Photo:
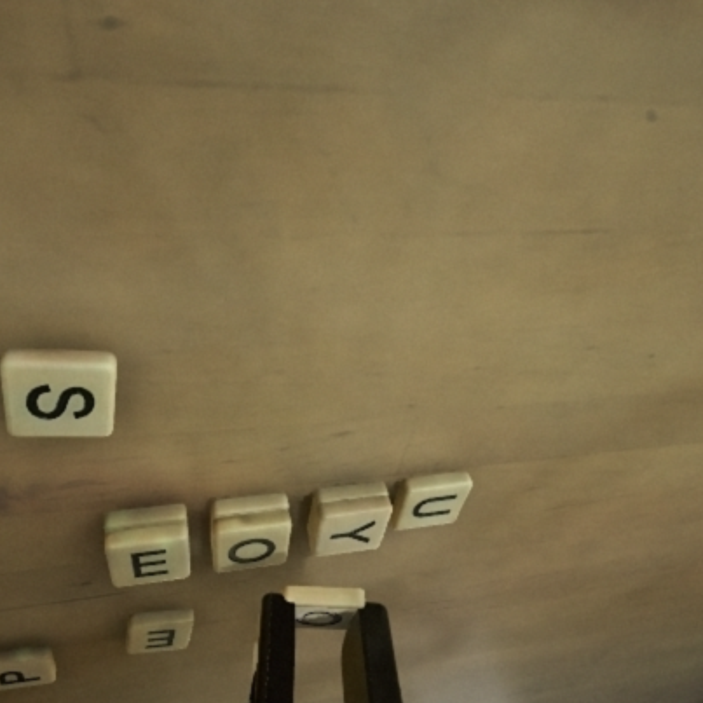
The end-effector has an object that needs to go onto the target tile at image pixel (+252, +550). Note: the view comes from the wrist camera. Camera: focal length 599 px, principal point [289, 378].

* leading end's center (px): [319, 599]
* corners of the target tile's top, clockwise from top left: [213, 534], [293, 523], [287, 564], [213, 575]
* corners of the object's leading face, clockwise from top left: [282, 584], [365, 587], [352, 613], [277, 610]
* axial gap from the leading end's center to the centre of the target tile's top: 13.5 mm
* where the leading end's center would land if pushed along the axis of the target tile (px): [307, 550]
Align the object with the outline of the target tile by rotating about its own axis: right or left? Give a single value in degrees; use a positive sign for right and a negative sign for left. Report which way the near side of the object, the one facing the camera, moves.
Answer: +2
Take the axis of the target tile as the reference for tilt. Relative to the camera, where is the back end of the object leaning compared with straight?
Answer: Away from the camera
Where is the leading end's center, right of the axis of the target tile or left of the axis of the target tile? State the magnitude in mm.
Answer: right, 13.4 mm
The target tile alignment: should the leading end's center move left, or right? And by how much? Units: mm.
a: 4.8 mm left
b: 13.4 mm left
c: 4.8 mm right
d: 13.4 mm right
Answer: b
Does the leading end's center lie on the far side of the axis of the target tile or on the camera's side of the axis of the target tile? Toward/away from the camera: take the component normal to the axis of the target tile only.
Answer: far side
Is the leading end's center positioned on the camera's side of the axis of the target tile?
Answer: no
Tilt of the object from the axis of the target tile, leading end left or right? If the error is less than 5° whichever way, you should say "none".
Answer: right
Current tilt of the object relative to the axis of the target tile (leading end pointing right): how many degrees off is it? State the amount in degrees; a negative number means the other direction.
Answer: +13
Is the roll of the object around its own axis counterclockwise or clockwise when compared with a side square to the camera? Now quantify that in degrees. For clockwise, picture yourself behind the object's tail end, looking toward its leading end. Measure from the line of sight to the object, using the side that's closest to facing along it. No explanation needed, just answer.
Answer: clockwise, 6°
